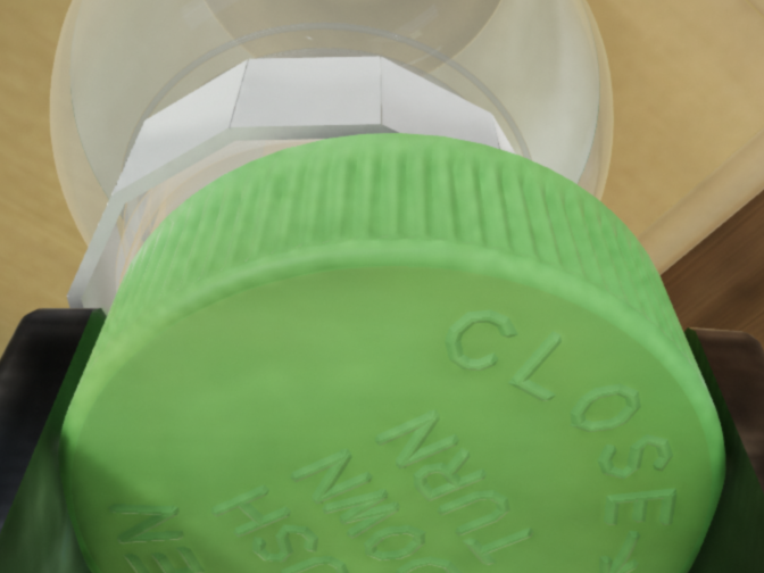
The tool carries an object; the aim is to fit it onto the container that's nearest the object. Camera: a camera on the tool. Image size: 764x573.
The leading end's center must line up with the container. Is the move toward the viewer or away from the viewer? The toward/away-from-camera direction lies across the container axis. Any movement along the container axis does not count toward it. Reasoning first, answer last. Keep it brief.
Leading end at (393, 380), container at (323, 340)
Gap along the axis ≈ 3.2 mm
Pushed straight on, it lands at (392, 360)
Its miss has a component of 17.9 px away from the viewer
Scale that way ≈ 7.0 px/mm
Offset = 17.9 / 7.0 = 2.6 mm
=> toward
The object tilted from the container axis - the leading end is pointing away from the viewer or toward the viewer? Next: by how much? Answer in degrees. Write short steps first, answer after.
If it were straight, the object would be seen about 43° from end-on
It's seen about 43° from end-on
Its rear end leans 43 - 43 = 0°
=> 0°
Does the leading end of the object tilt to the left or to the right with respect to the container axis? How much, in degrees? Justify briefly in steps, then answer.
Leading end at (393, 380)
10 mm back along its center line: (393, 450)
If it were straight, that would be at (395, 451)
The difference has a component of 1.4 px to the left
At about 10.3 px/mm, that's 1.4 / 10.3 = 0.1 mm
Its rear end leans asin(0.1 / 10) = 1° that way, so its leading end points to the right
=> right, 1°
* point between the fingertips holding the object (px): (396, 350)
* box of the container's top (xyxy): [68, 123, 567, 500]
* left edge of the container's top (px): (69, 336)
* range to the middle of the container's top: 9.9 cm
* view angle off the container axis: 41°
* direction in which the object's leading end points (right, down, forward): [-0.02, -0.57, 0.82]
